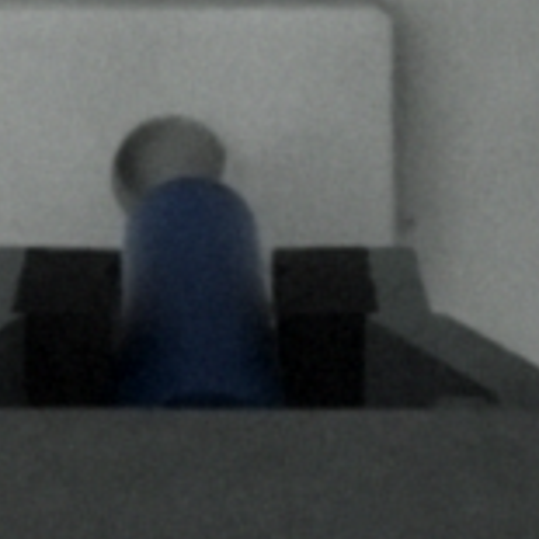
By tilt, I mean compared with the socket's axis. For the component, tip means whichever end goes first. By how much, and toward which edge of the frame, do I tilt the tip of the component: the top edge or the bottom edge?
9° toward the bottom edge
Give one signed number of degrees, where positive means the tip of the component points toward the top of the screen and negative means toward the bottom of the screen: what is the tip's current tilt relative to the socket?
9
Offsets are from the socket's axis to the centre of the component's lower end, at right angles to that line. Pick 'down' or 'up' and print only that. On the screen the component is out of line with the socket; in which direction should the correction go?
down
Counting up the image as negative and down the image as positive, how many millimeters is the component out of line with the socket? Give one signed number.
-2 mm
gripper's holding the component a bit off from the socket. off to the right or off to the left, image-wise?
to the right
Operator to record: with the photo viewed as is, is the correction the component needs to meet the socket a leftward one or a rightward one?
Leftward
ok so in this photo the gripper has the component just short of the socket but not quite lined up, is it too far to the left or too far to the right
too far to the right
